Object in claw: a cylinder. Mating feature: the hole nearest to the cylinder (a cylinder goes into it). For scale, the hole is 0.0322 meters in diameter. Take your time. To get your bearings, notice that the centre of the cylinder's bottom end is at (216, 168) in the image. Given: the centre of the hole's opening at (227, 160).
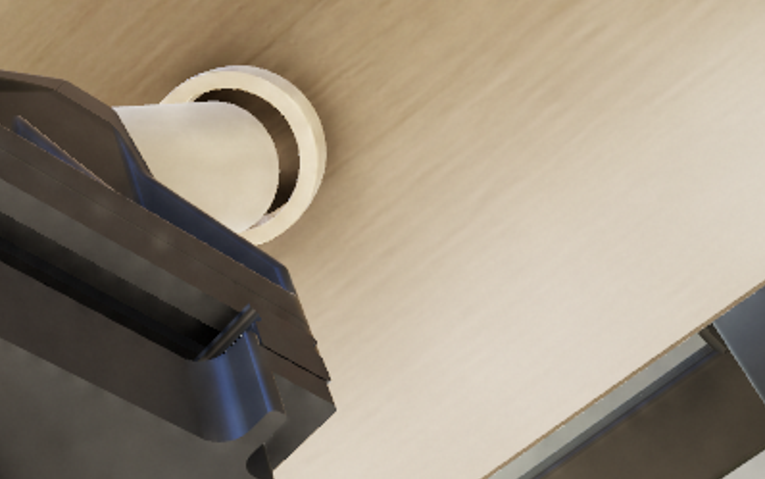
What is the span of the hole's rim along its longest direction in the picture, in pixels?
145 px

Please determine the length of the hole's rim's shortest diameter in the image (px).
138 px

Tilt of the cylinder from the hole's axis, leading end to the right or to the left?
right

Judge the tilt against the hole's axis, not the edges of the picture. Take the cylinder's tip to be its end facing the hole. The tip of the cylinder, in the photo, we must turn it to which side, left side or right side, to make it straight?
left

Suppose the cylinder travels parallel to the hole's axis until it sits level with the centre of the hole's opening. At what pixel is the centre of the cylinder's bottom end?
(227, 160)

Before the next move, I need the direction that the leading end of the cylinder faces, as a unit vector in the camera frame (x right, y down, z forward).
[0.48, -0.02, 0.88]

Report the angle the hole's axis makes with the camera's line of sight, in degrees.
15°

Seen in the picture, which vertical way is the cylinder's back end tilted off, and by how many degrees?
Up, 4°

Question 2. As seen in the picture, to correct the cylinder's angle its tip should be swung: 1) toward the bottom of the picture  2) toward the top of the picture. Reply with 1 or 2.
2

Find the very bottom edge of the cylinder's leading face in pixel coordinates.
(213, 235)

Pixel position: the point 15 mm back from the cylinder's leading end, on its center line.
(187, 174)

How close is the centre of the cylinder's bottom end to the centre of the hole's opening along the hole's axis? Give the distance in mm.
Can't tell exactly when looking along the axis: probably 0 to 27 mm. A look from the side would help.

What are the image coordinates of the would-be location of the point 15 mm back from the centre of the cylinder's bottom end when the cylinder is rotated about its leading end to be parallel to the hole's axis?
(200, 180)

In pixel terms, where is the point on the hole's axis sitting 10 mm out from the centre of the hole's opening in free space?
(218, 167)
